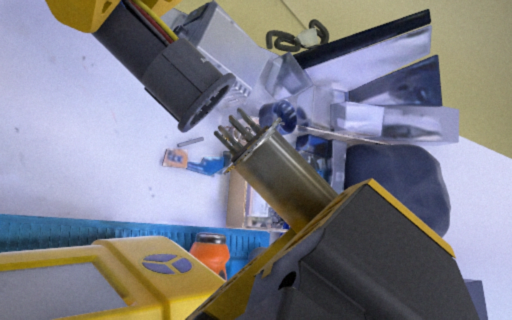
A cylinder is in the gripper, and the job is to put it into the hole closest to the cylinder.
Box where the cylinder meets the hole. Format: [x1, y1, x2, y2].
[140, 40, 330, 230]
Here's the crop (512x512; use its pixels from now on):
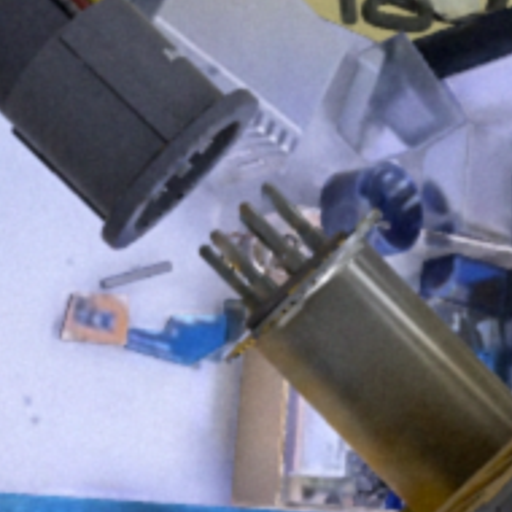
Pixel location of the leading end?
(233, 214)
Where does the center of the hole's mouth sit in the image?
(187, 176)
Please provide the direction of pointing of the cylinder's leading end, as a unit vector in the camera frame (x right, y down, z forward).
[-0.70, -0.72, -0.04]
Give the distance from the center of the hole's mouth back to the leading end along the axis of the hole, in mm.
9.8
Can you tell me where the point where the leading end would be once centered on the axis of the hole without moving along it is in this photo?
(235, 223)
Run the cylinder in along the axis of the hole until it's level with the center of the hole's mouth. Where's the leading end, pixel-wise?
(181, 163)
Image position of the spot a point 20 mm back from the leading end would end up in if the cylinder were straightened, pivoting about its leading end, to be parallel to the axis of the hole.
(340, 319)
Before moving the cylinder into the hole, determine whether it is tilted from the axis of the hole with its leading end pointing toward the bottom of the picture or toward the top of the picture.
up
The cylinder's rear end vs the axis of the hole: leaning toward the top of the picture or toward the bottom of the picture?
down
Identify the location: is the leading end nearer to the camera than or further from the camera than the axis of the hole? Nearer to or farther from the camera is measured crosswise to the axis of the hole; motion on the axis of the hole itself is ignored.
nearer
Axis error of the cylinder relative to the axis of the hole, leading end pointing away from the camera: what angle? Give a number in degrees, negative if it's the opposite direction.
-1
